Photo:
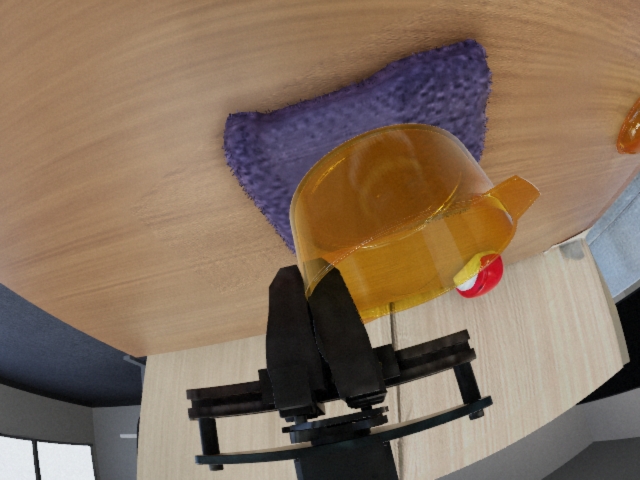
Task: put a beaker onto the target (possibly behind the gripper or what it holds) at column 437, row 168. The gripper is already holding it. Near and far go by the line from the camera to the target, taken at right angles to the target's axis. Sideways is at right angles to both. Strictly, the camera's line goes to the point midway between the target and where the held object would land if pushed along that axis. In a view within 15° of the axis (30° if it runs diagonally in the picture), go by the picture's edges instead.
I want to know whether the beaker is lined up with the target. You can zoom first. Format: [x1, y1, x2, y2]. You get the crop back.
[230, 40, 570, 380]
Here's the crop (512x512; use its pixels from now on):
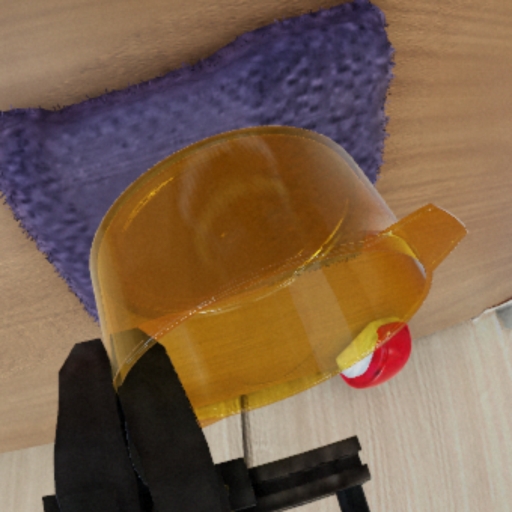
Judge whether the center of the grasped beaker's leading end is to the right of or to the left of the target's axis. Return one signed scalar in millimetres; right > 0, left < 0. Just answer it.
-27.0
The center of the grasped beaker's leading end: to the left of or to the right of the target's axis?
Left
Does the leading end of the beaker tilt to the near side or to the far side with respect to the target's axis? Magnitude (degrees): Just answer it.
Near side, 1°
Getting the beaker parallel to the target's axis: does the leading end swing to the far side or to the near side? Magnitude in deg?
Far side, 1°
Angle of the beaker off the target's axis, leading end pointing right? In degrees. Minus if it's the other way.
1
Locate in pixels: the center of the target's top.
[312, 194]
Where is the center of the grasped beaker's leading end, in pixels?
[229, 235]
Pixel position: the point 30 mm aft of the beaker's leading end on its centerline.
[269, 325]
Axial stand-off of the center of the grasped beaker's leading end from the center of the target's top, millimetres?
3.0 mm
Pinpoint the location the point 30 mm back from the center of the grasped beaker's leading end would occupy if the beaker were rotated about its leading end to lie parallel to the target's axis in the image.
[270, 324]
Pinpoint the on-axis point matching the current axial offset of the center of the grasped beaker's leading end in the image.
[317, 201]
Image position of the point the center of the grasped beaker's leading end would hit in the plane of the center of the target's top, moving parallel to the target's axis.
[225, 227]
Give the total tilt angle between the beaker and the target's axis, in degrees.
1°
